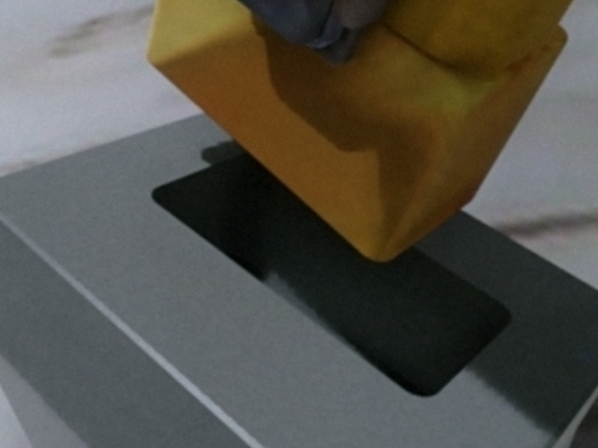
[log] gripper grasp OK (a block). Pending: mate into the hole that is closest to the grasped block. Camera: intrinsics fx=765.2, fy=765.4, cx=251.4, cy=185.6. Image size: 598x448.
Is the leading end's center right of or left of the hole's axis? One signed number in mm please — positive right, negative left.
-10.6
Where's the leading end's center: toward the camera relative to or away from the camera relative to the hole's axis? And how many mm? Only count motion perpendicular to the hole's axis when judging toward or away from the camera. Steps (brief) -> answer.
Leading end at (305, 123), hole at (325, 251)
Gap along the axis ≈ 18.0 mm
Pushed straight in, it lands at (285, 198)
Its miss has a component of 39.2 px away from the camera
Scale that way ≈ 2.81 px/mm
Offset = 39.2 / 2.81 = 14.0 mm
So: 14.0 mm away
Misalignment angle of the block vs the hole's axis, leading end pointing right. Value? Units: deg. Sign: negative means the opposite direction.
-5
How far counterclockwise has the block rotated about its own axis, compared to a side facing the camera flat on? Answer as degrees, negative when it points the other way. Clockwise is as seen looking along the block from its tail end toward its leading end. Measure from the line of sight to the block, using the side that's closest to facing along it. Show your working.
Across its leading end, its midline runs from (198, 33) to (433, 230)
Square to the camera, that would run from (151, 65) to (462, 181)
So it's rolled about 30° clockwise
So: -30
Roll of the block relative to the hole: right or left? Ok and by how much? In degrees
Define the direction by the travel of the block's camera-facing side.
1° left
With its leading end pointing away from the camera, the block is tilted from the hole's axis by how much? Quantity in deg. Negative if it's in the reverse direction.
11
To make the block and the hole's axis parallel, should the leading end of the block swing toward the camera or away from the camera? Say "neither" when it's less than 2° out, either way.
Toward
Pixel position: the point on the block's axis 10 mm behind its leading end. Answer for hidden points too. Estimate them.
(320, 83)
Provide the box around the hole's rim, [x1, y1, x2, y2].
[142, 147, 519, 405]
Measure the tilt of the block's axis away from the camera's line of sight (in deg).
52
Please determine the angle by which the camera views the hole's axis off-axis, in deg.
55
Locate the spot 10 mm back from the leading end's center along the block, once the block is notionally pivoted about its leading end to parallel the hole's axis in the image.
(318, 77)
